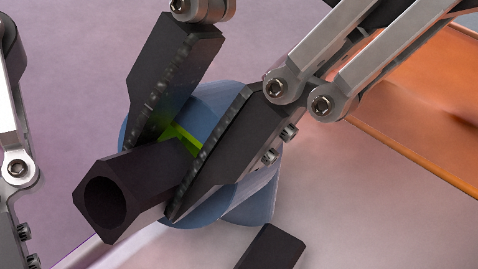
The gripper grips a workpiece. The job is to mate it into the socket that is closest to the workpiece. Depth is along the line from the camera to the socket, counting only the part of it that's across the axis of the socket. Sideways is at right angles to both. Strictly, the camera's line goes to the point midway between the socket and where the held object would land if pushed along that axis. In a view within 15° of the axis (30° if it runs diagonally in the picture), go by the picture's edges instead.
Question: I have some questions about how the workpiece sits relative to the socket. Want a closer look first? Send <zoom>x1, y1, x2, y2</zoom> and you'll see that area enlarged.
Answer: <zoom>30, 59, 240, 269</zoom>
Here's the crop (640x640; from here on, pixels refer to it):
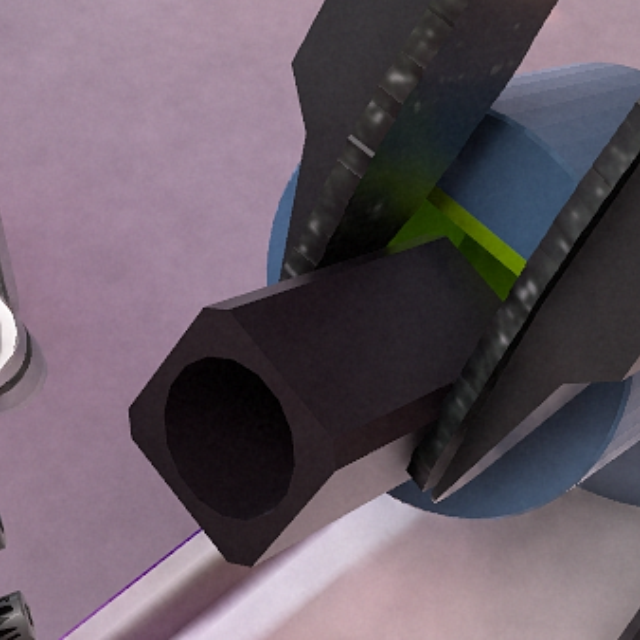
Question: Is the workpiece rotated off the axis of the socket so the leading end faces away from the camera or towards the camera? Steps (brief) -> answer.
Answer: If it were straight, the workpiece would be seen about 36° from end-on
It's seen about 38° from end-on
Its rear end leans 38 - 36 = 2° away from the camera, so its leading end points towards the camera
Final answer: Towards
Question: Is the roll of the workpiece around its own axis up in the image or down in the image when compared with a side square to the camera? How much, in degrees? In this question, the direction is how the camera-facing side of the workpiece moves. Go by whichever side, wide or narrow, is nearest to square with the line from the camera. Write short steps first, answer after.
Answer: Across its leading end, its midline runs from (400, 278) to (504, 401)
Square to the camera, that would run from (418, 264) to (484, 415)
So it's rolled about 20° up in the image
Final answer: Up, 20°
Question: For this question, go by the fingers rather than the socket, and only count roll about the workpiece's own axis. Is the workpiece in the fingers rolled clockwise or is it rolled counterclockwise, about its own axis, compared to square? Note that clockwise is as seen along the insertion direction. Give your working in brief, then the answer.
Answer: Across its leading end, its midline runs from (400, 278) to (504, 401)
Square in the fingers, that would run from (396, 285) to (508, 395)
So it's rolled about 6° clockwise
Final answer: Clockwise
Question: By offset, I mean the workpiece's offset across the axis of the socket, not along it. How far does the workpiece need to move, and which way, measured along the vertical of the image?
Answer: 3.6 mm toward the top
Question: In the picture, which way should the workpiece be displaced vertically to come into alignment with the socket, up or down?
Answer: Up
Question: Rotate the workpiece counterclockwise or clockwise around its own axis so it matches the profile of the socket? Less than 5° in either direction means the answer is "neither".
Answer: Counterclockwise
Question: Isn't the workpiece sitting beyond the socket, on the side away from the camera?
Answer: No
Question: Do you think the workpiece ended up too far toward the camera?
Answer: Yes
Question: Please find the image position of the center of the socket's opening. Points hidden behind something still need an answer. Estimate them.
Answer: (437, 313)
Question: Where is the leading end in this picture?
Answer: (451, 339)
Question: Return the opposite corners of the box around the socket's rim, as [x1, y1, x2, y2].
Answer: [335, 186, 548, 438]
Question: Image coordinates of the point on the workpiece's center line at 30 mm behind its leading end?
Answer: (287, 412)
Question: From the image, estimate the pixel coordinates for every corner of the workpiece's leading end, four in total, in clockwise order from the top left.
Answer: (444, 225), (551, 350), (458, 450), (358, 329)
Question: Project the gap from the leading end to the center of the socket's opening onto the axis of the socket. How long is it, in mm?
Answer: 1.5 mm
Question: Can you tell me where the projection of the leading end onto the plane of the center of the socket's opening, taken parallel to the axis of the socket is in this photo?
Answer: (458, 336)
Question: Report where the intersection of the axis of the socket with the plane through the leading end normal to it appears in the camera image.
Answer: (430, 316)
